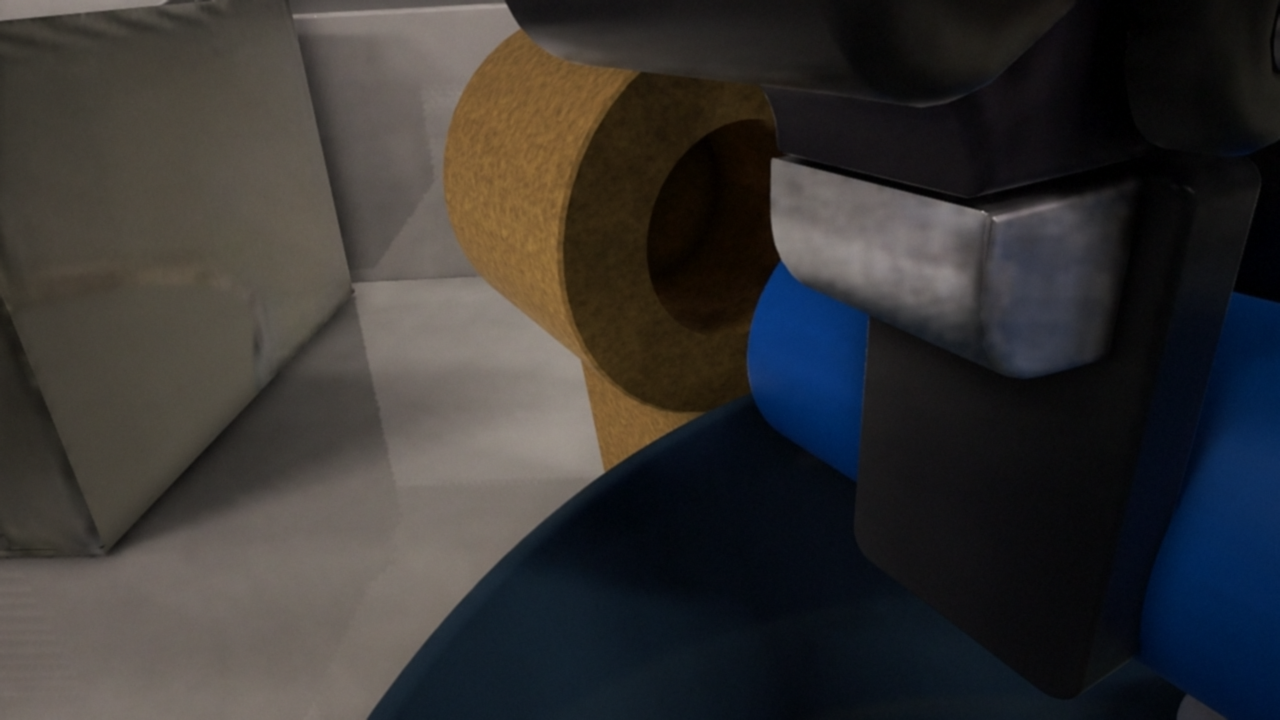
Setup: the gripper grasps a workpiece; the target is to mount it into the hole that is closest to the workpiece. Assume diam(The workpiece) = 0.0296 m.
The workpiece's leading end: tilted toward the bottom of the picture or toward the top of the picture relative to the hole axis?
down

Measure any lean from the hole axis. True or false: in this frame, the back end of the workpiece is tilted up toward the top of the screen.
True

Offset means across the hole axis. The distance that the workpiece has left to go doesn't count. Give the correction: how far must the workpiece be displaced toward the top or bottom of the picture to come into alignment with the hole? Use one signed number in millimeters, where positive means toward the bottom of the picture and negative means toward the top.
-6 mm

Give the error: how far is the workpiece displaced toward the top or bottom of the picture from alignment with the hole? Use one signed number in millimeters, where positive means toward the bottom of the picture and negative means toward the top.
+6 mm

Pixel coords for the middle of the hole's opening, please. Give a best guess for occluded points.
[742, 232]

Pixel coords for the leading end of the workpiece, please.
[844, 327]

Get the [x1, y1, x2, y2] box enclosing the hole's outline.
[647, 118, 826, 336]

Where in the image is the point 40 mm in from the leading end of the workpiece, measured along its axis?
[1191, 477]

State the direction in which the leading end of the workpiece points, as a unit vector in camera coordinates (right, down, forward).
[-0.50, -0.33, 0.80]

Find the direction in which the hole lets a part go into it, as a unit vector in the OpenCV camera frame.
[-0.50, -0.36, 0.79]

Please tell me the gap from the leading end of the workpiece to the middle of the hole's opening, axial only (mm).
25 mm

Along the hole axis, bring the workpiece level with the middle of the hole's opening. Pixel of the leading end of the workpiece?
[724, 271]

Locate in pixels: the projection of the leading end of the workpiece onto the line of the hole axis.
[866, 282]

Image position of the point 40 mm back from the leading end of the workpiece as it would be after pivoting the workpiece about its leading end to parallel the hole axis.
[1187, 490]
